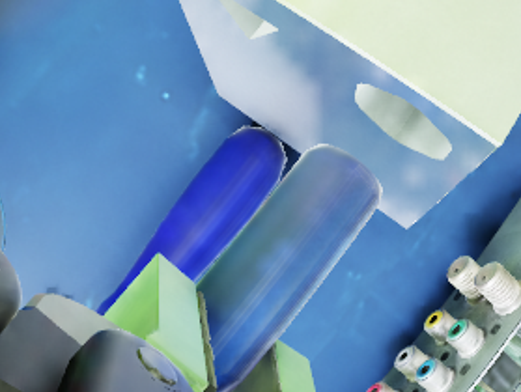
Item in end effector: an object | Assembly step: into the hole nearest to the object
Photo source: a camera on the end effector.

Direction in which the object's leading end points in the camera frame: [0.63, -0.71, 0.33]
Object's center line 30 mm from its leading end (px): (239,310)

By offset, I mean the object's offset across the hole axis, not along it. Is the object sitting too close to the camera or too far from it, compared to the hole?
Too far

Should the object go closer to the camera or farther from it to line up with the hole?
Closer

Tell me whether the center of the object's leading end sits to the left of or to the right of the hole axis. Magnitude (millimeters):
Left, 2.5 mm

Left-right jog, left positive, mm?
-2.5 mm
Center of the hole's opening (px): (401,122)

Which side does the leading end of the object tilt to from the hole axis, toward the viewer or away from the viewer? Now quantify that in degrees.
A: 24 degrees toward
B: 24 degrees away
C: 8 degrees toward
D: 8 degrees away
D

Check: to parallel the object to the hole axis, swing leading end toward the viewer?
Yes
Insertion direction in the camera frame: [0.62, -0.76, 0.20]
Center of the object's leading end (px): (351,167)
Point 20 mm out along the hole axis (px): (330,221)
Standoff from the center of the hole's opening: 9.9 mm
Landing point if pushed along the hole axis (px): (384,121)
